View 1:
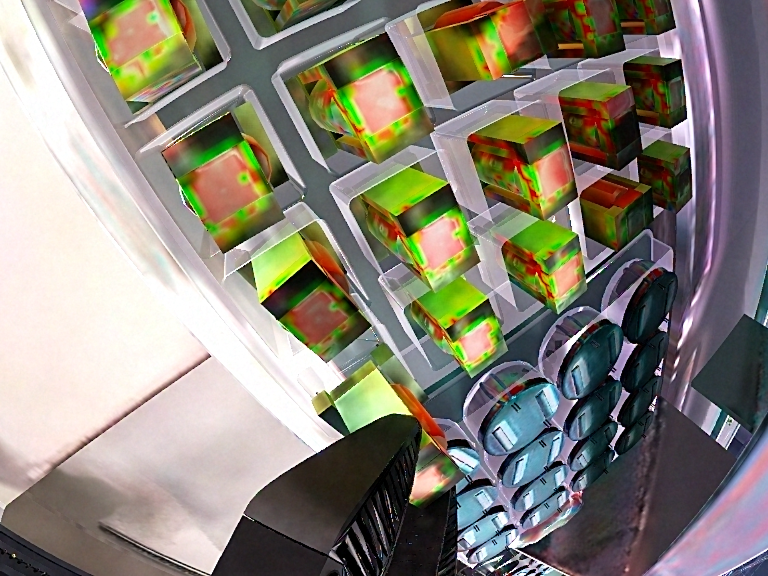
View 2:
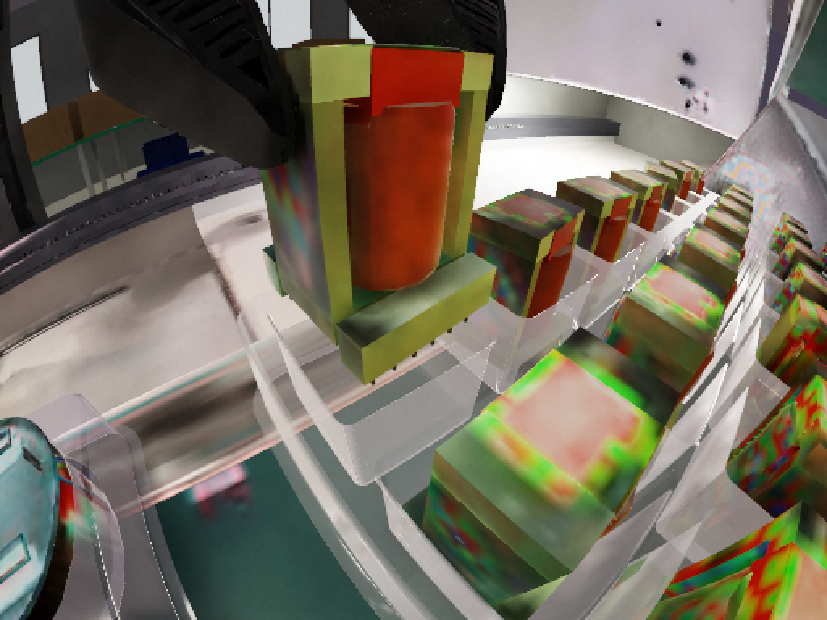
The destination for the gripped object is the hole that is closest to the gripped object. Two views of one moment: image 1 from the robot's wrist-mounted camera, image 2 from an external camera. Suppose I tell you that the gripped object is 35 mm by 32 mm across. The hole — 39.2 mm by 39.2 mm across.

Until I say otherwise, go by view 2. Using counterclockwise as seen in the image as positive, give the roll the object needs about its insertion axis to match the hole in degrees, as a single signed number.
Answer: -6
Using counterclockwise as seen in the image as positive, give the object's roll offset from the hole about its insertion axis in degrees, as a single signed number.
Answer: 6
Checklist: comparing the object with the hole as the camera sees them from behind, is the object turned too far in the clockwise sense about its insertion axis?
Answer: No
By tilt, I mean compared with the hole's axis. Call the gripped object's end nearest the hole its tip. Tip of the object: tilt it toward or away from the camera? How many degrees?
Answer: Toward, 3°
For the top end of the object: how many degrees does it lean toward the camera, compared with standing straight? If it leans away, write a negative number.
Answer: +3°
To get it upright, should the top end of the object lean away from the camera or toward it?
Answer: away
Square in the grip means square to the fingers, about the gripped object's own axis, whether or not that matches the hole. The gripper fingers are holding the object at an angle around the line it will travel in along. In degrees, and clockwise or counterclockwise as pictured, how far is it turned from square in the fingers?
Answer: 5 degrees, counterclockwise
